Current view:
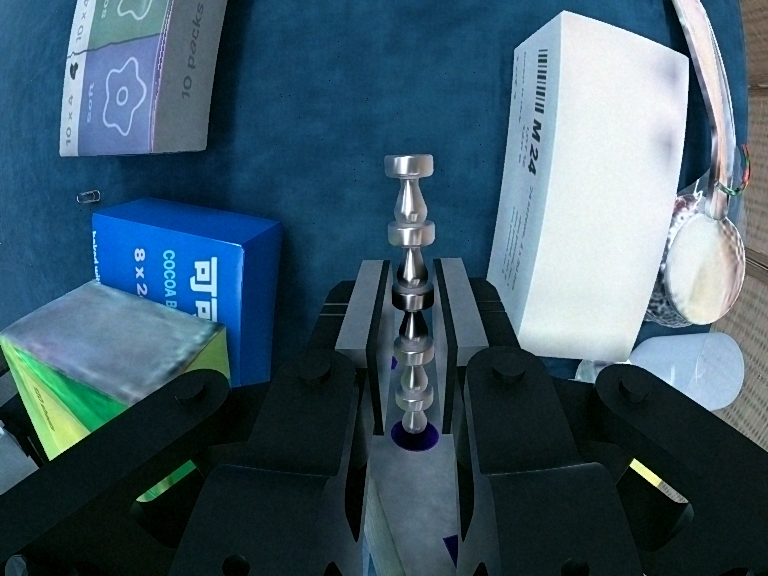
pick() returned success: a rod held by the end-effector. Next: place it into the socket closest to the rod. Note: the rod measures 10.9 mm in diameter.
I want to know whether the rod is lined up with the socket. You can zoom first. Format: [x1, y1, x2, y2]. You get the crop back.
[310, 270, 510, 470]
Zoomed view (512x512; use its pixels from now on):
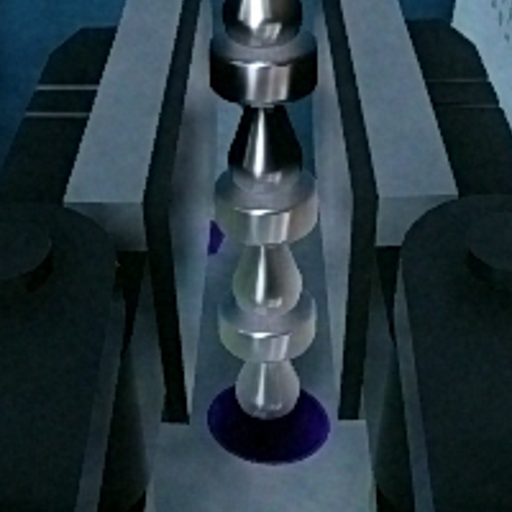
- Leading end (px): [267, 404]
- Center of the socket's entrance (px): [268, 420]
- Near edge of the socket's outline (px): [262, 460]
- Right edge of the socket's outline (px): [325, 428]
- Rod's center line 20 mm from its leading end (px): [266, 272]
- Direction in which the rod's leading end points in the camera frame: [0.05, 0.93, 0.36]
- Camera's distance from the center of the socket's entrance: 11.6 cm
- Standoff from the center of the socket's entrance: 2.3 mm
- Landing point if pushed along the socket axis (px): [265, 417]
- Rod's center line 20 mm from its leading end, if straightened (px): [287, 272]
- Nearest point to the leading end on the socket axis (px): [270, 407]
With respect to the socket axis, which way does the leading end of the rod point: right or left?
Right
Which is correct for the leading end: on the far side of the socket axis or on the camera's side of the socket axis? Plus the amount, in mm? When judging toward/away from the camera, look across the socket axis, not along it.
0.5 mm to the far side
